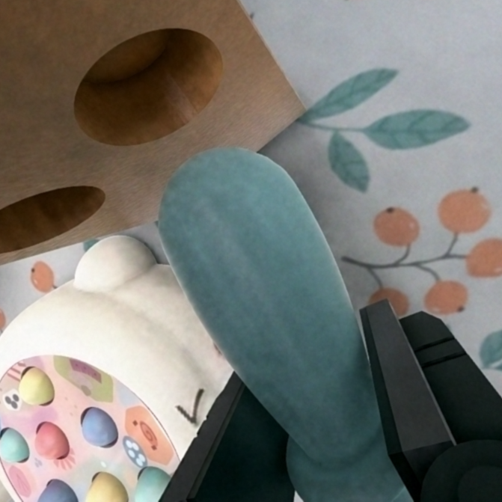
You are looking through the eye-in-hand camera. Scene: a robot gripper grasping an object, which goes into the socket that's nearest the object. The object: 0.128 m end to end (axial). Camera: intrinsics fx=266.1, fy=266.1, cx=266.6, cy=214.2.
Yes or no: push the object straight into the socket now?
No. Tilt the object's back end 7° right, pivoting on its leading end. Move the object 2 mm towards the camera. Then guide it straight in.
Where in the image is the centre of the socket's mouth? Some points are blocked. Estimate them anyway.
[159, 98]
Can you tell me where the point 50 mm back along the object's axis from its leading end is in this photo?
[309, 361]
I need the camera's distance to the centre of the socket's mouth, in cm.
6.6 cm
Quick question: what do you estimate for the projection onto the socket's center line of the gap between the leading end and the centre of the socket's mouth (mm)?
15 mm
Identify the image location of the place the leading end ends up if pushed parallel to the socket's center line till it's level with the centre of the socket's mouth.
[162, 102]
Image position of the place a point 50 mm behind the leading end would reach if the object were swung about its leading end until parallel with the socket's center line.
[332, 344]
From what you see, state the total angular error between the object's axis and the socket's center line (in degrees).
7°
